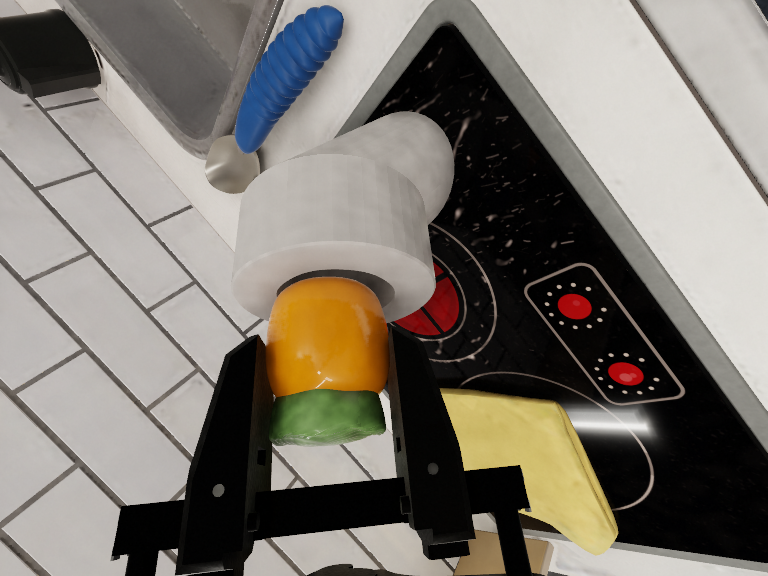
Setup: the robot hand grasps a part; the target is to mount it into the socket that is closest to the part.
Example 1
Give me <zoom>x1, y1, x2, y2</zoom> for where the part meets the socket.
<zoom>160, 190, 490, 520</zoom>
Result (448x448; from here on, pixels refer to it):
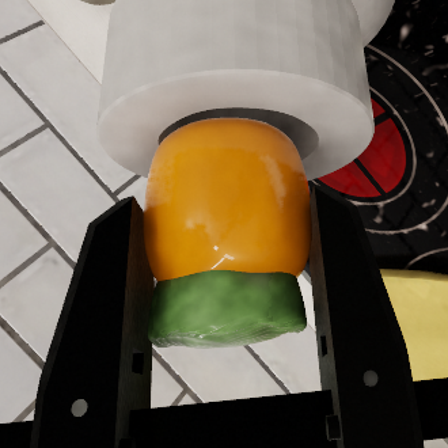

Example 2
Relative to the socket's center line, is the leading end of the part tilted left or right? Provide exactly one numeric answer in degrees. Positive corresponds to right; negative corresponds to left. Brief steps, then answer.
Leading end at (228, 139)
30 mm back along its center line: (229, 261)
If it were straight, that would be at (230, 260)
The difference has a component of 0.5 px left
At about 4.49 px/mm, that's 0.5 / 4.49 = 0.1 mm
Its back end leans asin(0.1 / 30) = 0° that way
Final answer: 0

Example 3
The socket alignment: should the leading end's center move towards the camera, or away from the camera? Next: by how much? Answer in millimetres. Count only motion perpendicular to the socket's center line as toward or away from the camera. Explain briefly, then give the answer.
Leading end at (228, 139), socket at (240, 145)
Gap along the axis ≈ 0.4 mm
Pushed straight in, it lands at (228, 138)
Its miss has a component of 7.0 px towards the camera
Scale that way ≈ 1.69 px/mm
Offset = 7.0 / 1.69 = 4.1 mm
Final answer: away, 4.1 mm
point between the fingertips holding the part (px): (228, 209)
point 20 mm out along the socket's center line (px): (241, 220)
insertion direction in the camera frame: [-0.07, -0.90, 0.44]
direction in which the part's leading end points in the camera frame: [-0.06, -0.91, 0.41]
